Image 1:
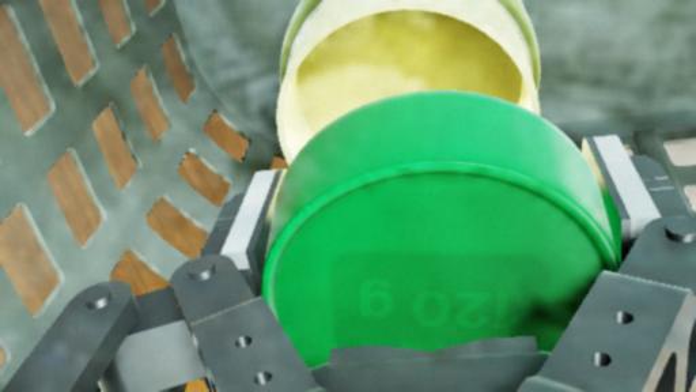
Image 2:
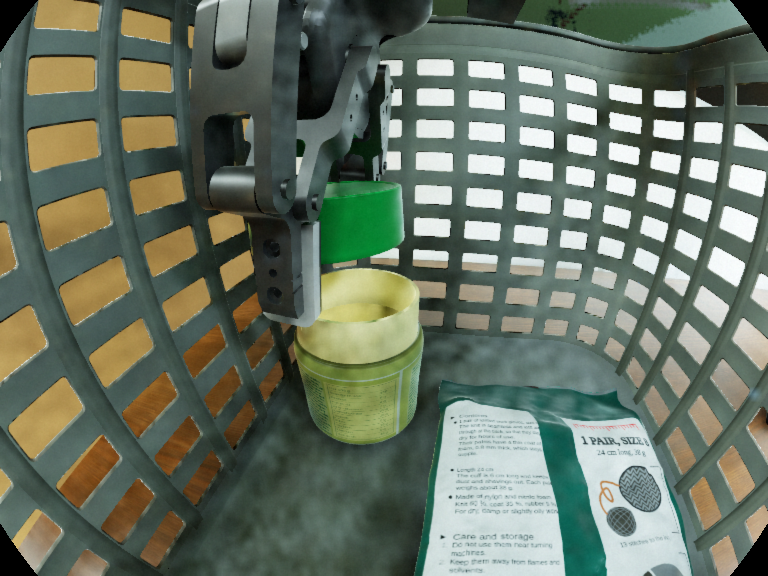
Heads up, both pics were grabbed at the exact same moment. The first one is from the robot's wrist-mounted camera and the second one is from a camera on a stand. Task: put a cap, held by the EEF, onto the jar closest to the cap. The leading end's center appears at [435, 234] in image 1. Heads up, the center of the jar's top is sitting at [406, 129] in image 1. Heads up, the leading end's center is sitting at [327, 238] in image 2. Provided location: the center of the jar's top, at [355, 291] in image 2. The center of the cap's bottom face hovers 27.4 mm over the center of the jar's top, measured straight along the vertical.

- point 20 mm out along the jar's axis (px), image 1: [404, 175]
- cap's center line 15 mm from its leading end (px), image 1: [436, 282]
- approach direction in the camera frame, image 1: [0.08, -0.57, 0.82]
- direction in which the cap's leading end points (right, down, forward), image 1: [0.07, -0.59, 0.80]
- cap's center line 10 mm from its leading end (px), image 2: [325, 217]
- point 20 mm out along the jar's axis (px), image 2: [354, 251]
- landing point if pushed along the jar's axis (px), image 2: [331, 294]
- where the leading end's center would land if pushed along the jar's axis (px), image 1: [433, 164]
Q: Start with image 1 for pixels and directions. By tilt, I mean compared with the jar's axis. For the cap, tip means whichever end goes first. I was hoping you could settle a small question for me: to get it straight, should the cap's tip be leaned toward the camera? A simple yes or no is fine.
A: No
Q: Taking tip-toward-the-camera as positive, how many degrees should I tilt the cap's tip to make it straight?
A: -2 degrees
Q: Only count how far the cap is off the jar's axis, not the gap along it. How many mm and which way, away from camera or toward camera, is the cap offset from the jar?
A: 9.9 mm away from the camera.
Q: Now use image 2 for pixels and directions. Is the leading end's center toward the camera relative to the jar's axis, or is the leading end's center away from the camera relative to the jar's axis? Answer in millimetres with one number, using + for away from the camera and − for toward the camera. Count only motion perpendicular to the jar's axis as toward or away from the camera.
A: -1.4
